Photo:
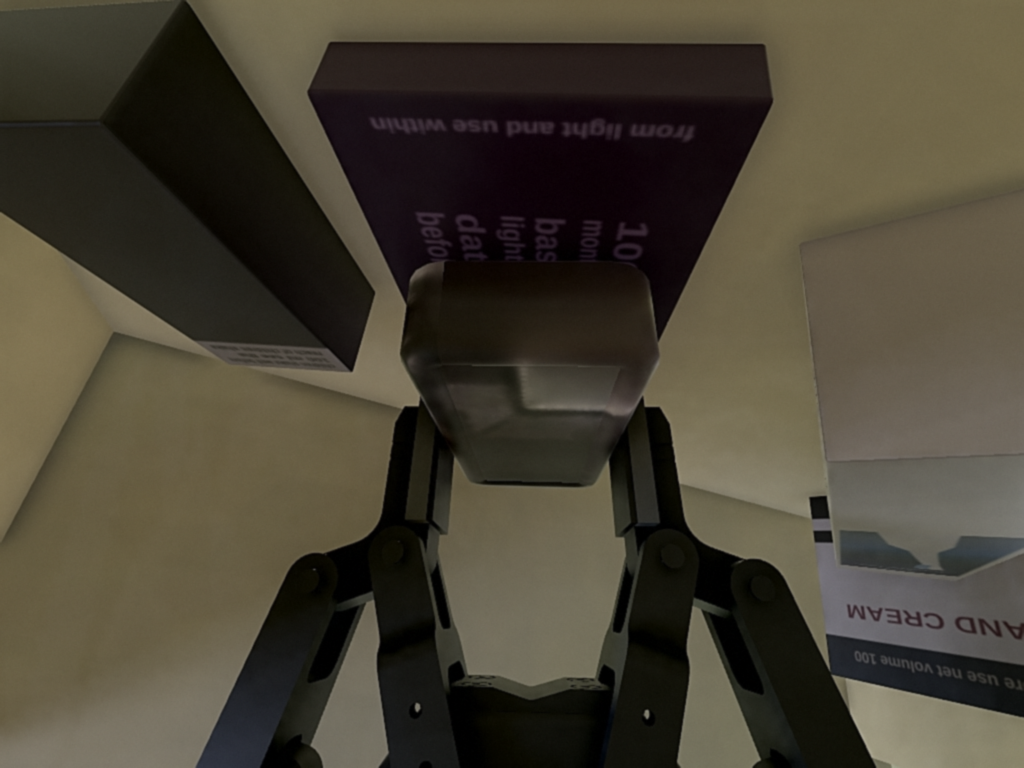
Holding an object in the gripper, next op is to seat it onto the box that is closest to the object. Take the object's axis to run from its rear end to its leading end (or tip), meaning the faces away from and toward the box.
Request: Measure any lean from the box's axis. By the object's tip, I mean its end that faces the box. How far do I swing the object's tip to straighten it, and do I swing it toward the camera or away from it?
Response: 2°, toward the camera
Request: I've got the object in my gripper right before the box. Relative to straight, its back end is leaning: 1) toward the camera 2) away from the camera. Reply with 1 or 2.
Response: 1
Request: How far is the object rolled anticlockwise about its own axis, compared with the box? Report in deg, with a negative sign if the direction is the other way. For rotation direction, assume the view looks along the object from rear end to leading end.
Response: -1
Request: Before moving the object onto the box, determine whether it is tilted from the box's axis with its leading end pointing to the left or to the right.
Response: left
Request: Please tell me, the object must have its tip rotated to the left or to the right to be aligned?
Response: To the right.
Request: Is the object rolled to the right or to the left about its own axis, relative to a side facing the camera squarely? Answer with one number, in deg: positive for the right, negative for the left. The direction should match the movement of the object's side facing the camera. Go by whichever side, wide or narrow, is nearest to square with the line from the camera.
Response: 0
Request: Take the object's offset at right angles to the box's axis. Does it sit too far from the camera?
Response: Yes.
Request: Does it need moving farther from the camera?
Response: No.
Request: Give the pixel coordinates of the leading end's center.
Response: [531, 376]
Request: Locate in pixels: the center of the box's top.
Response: [532, 347]
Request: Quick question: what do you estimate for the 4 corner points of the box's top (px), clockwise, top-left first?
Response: [291, 87], [780, 98], [615, 435], [459, 420]
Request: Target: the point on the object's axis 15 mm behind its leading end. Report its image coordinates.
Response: [530, 426]
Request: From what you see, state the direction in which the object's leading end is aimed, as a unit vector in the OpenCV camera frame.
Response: [0.03, -0.91, 0.42]
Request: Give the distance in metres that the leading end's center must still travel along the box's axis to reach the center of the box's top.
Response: 0.006 m
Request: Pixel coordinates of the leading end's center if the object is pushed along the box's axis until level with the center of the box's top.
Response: [533, 357]
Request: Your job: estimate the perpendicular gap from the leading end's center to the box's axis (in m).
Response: 0.007
